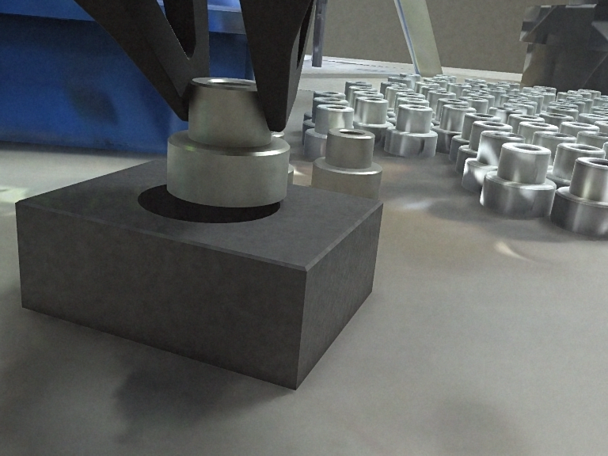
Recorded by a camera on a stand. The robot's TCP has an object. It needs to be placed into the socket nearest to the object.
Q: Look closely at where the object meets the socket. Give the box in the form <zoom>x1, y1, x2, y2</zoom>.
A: <zoom>70, 0, 400, 330</zoom>
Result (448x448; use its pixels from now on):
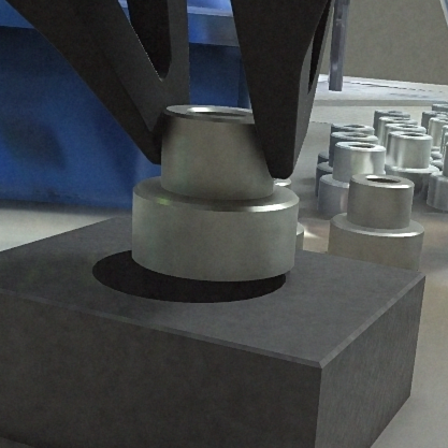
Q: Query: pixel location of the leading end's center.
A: (214, 257)
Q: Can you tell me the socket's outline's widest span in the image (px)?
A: 194
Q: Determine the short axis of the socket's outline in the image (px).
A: 55
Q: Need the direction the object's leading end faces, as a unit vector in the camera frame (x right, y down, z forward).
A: [-0.08, 0.94, 0.32]
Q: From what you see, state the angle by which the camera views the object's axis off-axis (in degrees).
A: 74
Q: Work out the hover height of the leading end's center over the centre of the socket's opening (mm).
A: 2
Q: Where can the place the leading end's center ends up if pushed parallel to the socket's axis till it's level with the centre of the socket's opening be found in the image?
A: (213, 267)
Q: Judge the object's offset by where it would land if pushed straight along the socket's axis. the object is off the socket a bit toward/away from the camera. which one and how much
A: away, 4 mm
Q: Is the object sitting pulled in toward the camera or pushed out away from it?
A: Pushed out away from the camera, 4 mm.
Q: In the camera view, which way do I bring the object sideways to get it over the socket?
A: To the left
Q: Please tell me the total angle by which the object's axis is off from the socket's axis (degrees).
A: 0
